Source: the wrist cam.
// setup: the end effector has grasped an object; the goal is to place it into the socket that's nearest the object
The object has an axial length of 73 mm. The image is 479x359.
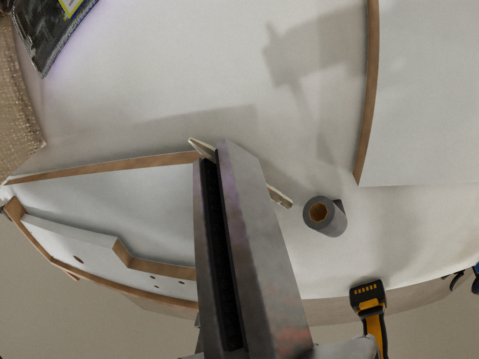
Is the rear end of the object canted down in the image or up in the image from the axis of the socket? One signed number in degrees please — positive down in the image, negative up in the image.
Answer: -4
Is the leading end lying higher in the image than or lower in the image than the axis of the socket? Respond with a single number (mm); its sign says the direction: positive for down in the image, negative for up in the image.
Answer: -4.8
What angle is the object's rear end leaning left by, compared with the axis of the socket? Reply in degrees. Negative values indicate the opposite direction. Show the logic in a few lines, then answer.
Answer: Leading end at (288,204)
50 mm back along its center line: (230,166)
If it were straight, that would be at (234,171)
The difference has a component of 4.7 px left
At about 1.9 px/mm, that's 4.7 / 1.9 = 2.5 mm
Its rear end leans asin(2.5 / 50) = 3° that way, so its leading end points right
So: 3
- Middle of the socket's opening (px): (318,212)
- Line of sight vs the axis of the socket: 24°
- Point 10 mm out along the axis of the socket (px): (312,208)
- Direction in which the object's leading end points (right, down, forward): [0.67, 0.41, 0.62]
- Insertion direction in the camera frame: [0.63, 0.36, 0.69]
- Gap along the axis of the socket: 14.3 mm
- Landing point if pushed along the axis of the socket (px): (298,209)
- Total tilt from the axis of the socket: 5°
